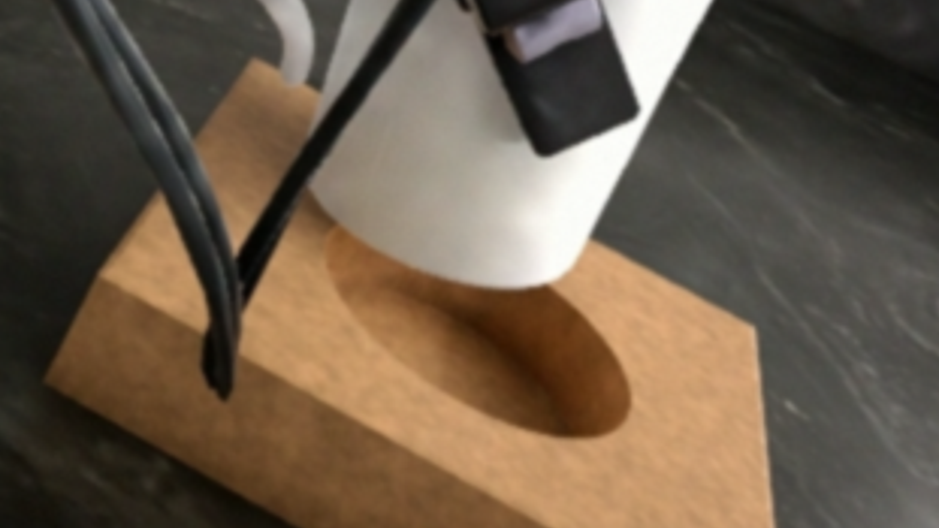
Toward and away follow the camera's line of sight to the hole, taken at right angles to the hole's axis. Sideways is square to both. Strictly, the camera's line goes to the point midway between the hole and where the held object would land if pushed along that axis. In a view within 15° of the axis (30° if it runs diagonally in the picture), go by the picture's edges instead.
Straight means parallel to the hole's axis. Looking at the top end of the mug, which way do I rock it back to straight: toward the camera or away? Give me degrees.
Away from the camera, 4°

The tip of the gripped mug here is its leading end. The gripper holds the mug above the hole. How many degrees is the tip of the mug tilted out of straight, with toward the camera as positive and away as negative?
-4°

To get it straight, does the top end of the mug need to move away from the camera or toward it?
Away

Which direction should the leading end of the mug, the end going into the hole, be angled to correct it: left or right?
left

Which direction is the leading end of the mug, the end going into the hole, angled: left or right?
right

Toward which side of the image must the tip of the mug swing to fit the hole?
Left

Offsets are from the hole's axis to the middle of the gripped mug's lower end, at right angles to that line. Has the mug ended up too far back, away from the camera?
Yes

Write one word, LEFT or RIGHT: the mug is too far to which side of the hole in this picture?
LEFT
